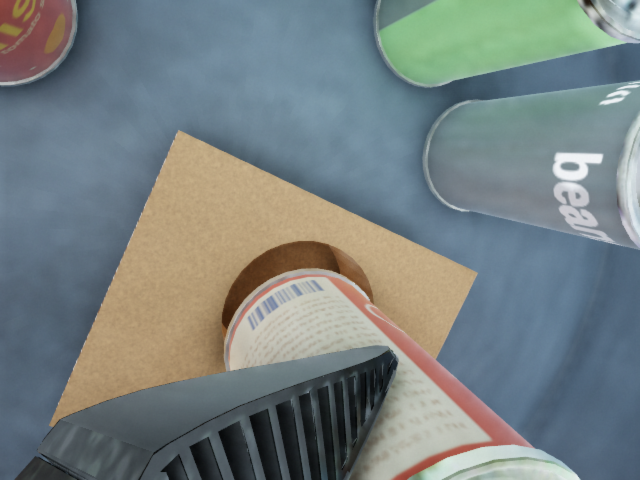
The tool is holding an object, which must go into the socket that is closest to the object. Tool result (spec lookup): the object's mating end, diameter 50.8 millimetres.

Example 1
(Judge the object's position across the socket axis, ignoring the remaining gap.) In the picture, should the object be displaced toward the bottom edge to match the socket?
No
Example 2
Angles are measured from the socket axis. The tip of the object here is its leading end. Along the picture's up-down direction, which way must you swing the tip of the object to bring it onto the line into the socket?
Downward
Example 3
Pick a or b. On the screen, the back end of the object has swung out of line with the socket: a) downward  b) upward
a
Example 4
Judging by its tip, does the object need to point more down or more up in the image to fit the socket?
down
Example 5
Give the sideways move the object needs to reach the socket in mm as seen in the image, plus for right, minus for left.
+1.0 mm
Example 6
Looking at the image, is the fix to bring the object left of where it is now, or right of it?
The fix is to bring it right.
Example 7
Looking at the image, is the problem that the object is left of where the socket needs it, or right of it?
It's left of it.
